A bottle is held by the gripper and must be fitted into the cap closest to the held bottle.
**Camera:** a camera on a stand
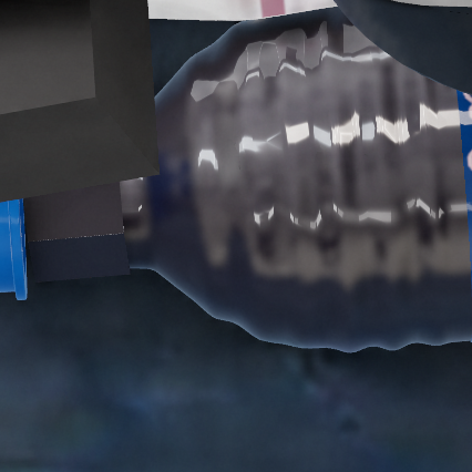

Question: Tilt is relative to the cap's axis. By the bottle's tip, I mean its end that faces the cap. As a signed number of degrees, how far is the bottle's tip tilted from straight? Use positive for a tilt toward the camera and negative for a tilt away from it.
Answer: -3°
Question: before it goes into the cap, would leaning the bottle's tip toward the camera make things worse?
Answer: no
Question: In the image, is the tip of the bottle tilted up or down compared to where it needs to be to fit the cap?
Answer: down
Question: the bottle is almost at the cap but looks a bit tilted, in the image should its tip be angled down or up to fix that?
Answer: its tip should be angled up.
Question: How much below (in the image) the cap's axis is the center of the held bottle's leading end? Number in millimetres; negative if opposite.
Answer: +1.0
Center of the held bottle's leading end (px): [30, 201]
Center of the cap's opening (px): [20, 195]
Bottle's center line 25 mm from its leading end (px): [189, 187]
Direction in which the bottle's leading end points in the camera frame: [-1.00, 0.09, 0.00]
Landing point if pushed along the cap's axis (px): [21, 201]
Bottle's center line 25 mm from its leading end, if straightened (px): [189, 192]
